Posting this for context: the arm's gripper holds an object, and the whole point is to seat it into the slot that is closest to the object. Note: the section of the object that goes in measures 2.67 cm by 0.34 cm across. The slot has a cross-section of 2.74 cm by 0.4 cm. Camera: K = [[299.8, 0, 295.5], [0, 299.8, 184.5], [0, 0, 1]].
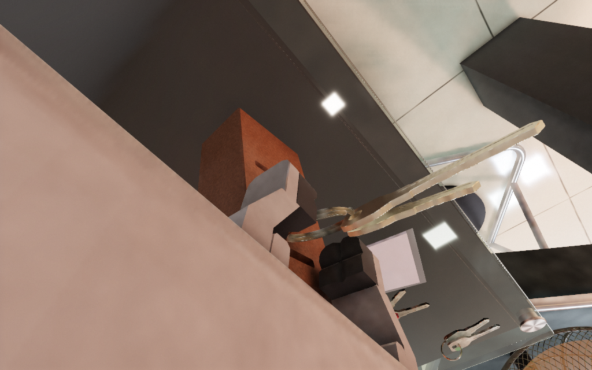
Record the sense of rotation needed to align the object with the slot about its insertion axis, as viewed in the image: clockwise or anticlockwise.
clockwise
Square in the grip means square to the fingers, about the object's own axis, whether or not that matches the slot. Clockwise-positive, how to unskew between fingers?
+34°
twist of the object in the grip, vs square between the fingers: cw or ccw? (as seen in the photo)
ccw
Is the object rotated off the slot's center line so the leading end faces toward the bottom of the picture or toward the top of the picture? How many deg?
Up, 9 degrees
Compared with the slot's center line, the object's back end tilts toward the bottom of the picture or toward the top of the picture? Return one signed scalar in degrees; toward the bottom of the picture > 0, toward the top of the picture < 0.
9
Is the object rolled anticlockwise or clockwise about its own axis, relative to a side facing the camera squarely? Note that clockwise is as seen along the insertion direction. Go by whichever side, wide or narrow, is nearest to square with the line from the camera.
Clockwise
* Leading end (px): (288, 238)
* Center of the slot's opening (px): (291, 252)
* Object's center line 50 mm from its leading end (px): (420, 179)
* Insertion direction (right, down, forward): [-0.73, 0.57, 0.36]
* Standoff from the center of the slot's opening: 2 mm
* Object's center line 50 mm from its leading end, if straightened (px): (405, 156)
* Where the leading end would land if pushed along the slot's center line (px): (284, 242)
